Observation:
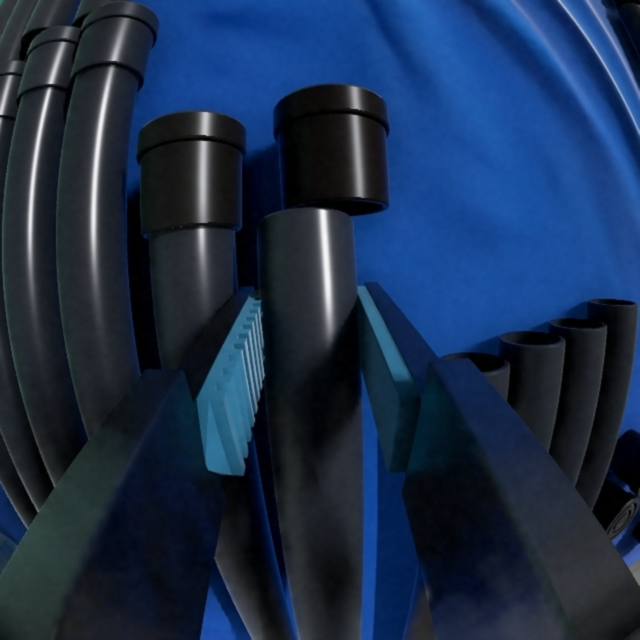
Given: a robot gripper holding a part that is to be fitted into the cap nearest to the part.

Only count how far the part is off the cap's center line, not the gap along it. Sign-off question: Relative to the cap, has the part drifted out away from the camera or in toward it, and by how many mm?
In toward the camera, 3.5 mm
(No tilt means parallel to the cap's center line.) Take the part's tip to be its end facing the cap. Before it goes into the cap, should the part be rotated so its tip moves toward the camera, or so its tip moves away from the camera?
It should be rotated so its tip moves toward the camera.
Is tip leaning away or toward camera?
away
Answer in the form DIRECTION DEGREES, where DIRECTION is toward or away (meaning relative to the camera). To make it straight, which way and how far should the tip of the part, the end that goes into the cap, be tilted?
toward 9
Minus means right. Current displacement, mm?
8.4 mm
